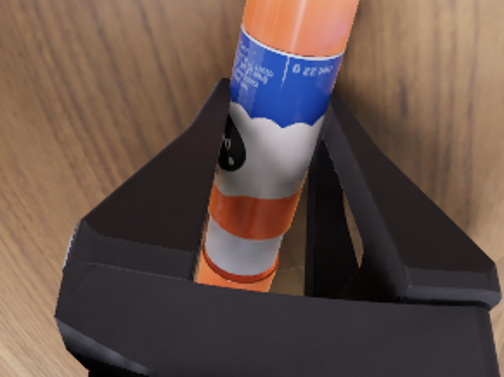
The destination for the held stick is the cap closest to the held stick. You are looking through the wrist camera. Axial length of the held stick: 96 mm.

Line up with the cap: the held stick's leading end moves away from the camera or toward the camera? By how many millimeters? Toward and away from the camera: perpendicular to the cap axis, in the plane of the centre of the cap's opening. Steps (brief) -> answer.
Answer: Leading end at (241, 248), cap at (241, 252)
Gap along the axis ≈ 7.2 mm
Pushed straight in, it lands at (237, 261)
Its miss has a component of 9.3 px toward the camera
Scale that way ≈ 2.17 px/mm
Offset = 9.3 / 2.17 = 4.3 mm
Final answer: Away, 4.3 mm

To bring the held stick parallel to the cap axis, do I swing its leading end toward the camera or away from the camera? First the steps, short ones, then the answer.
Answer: Leading end at (241, 248)
50 mm back along its center line: (271, 126)
If it were straight, that would be at (271, 131)
The difference has a component of 4.5 px away from the camera
At about 2.09 px/mm, that's 4.5 / 2.09 = 2.2 mm
Its tail end leans asin(2.2 / 50) = 3° that way, so its leading end points toward the camera
Final answer: Away

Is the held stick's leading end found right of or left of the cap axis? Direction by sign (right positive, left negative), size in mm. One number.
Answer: -0.4

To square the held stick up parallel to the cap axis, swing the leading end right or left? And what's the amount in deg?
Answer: Left, 1°

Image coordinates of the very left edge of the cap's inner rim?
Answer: (205, 243)

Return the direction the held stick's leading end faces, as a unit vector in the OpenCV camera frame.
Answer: [-0.22, 0.85, 0.48]

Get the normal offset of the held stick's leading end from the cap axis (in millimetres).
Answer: 4.3 mm
